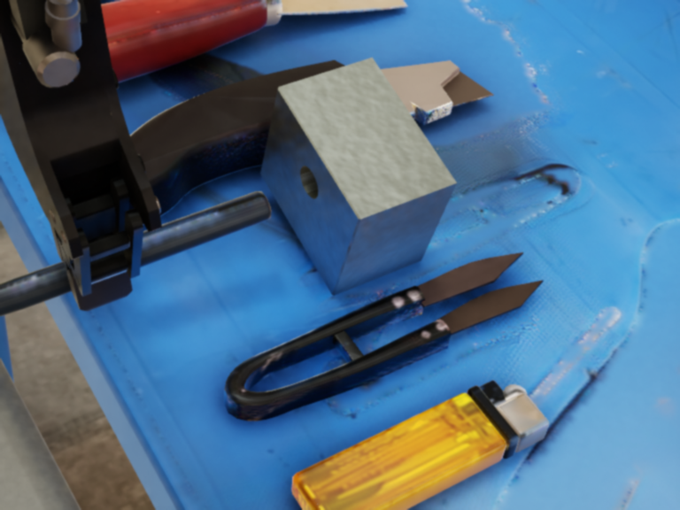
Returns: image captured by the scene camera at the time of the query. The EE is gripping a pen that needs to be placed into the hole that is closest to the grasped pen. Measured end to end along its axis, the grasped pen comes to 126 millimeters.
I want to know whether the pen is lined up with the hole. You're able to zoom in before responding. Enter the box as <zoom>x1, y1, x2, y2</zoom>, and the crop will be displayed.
<zoom>180, 110, 370, 300</zoom>
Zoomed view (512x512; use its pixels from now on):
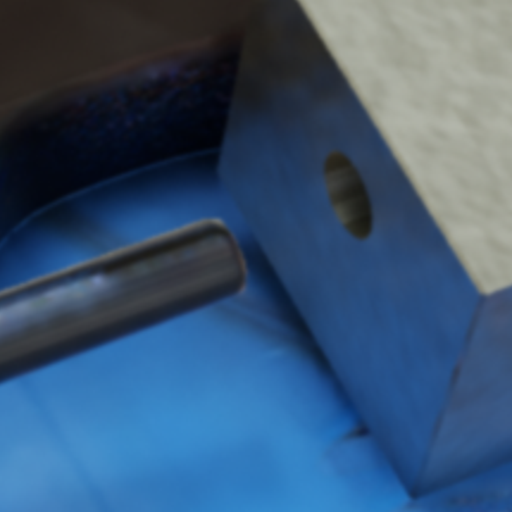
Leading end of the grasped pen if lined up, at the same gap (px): (249, 231)
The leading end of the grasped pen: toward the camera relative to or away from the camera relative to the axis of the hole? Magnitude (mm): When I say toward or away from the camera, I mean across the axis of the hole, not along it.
7.5 mm away
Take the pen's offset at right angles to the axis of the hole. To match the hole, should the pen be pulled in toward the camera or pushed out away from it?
Pulled in
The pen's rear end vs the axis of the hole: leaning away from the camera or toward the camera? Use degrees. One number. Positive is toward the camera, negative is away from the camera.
-7
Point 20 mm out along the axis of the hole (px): (207, 246)
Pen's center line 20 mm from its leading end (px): (88, 307)
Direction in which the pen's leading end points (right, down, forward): [0.90, -0.34, 0.26]
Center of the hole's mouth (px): (348, 196)
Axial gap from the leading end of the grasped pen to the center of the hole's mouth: 14.1 mm
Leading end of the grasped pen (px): (235, 254)
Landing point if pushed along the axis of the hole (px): (332, 219)
